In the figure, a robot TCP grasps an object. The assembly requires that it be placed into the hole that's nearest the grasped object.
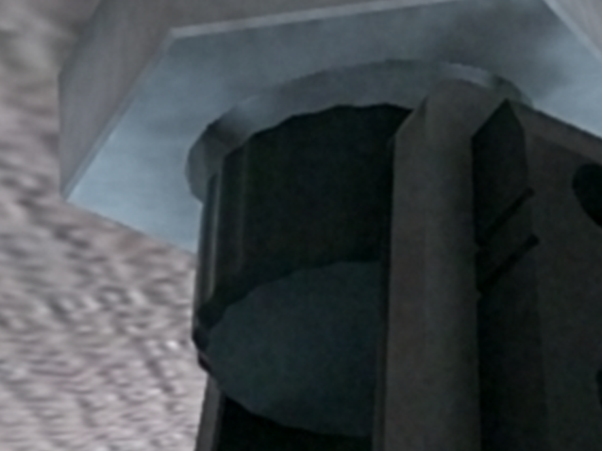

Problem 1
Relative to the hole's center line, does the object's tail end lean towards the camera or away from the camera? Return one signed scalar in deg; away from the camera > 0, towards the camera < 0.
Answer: -14
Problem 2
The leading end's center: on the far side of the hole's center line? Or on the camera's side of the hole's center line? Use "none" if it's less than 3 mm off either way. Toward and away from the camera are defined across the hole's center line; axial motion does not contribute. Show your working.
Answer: Leading end at (369, 216), hole at (364, 156)
Gap along the axis ≈ 6.3 mm
Pushed straight in, it lands at (359, 158)
Its miss has a component of 0.7 px away from the camera
Scale that way ≈ 4.63 px/mm
Offset = 0.7 / 4.63 = 0.2 mm
=> none
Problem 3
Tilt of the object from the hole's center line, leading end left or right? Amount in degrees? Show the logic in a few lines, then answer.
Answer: Leading end at (369, 216)
10 mm back along its center line: (371, 306)
If it were straight, that would be at (386, 316)
The difference has a component of 12.8 px left
At about 11.14 px/mm, that's 12.8 / 11.14 = 1.1 mm
Its tail end leans asin(1.1 / 10) = 6° that way, so its leading end points right
=> right, 6°
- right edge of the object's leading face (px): (534, 202)
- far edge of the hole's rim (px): (375, 226)
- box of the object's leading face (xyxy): [201, 102, 534, 309]
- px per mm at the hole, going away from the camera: 4.6
